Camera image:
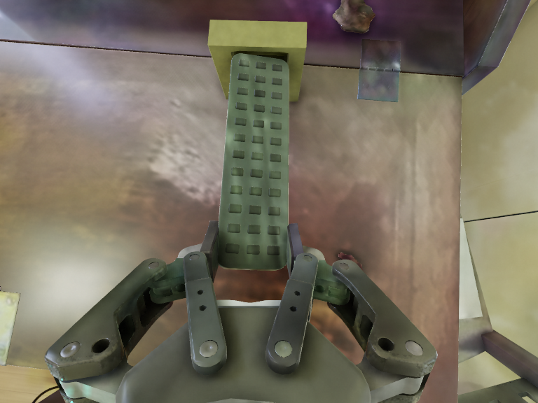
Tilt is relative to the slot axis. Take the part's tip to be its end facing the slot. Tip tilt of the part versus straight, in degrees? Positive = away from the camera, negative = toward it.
+7.5°

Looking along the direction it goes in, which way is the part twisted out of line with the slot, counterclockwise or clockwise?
It's twisted 10.3° clockwise out of line.

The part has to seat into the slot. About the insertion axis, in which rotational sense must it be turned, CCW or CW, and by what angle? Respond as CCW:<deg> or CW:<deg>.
CCW:10.3

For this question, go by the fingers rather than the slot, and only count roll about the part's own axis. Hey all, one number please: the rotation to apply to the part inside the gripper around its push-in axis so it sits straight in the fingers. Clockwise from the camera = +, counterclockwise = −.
-7.5°
